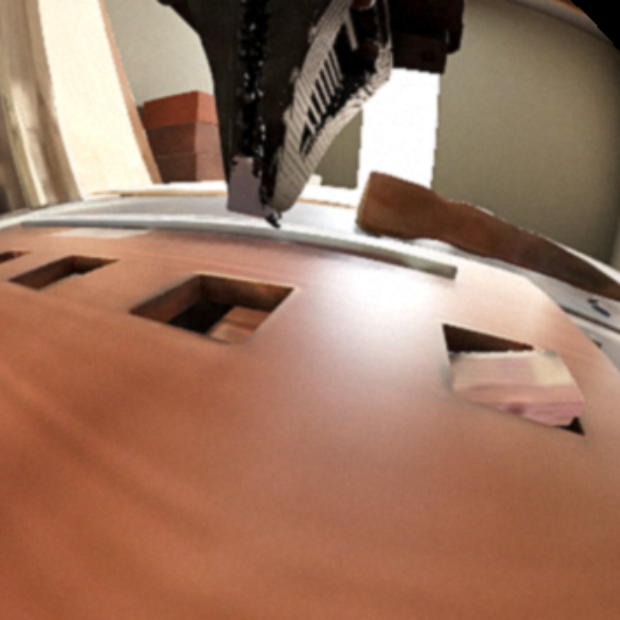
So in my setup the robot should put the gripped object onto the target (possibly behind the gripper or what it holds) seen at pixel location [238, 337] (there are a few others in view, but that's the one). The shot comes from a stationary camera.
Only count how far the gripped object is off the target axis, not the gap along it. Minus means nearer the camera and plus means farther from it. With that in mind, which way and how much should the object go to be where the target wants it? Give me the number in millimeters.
-6.9 mm
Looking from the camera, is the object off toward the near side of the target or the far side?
Far side
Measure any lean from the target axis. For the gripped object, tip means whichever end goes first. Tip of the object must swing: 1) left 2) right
2
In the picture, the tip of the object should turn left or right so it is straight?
right
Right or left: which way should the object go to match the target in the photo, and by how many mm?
Left, 3.3 mm
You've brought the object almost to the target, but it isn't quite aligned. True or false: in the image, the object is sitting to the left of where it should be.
False
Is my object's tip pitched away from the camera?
No.
